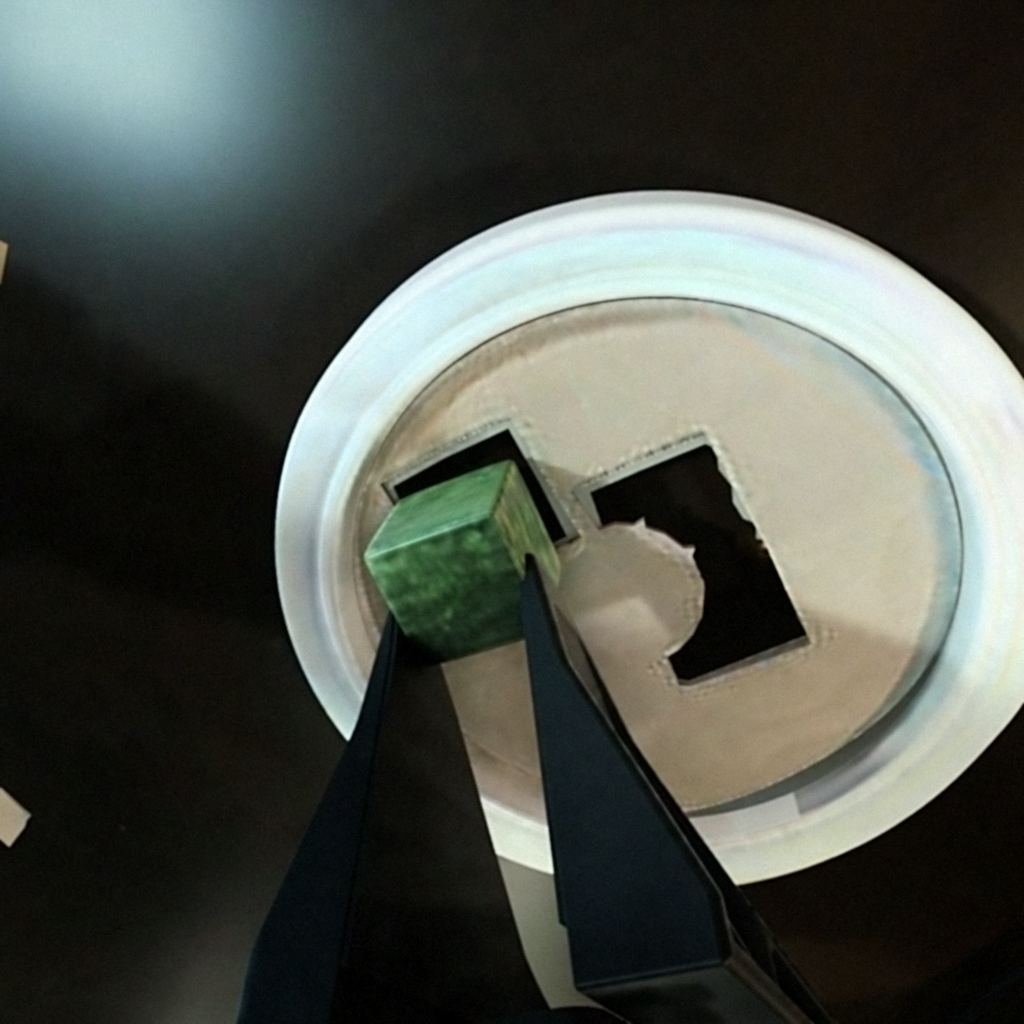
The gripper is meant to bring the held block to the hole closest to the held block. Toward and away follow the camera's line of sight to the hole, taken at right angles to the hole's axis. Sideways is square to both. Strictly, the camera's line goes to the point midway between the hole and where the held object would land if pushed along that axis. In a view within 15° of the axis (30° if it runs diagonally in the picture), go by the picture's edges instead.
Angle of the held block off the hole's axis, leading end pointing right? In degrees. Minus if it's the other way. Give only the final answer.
0

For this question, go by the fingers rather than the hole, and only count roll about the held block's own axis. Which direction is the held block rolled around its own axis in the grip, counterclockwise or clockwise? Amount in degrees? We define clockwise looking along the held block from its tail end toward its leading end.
2° clockwise

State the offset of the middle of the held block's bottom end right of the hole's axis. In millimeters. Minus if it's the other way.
+2.4

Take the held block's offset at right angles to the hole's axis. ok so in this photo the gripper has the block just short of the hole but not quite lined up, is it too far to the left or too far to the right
too far to the right

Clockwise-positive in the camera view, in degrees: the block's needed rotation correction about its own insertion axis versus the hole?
-7°

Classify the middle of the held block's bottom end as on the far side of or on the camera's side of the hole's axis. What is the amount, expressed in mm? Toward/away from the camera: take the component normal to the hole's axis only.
2.9 mm to the far side

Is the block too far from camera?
Yes
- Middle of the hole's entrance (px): [478, 511]
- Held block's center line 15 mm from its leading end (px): [469, 561]
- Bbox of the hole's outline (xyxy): [376, 414, 581, 597]
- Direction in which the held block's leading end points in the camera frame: [0.13, -0.41, 0.90]
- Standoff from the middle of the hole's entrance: 3.4 mm
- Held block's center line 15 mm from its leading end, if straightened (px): [469, 561]
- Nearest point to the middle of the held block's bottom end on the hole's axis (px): [475, 517]
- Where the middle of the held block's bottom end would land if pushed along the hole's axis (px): [483, 524]
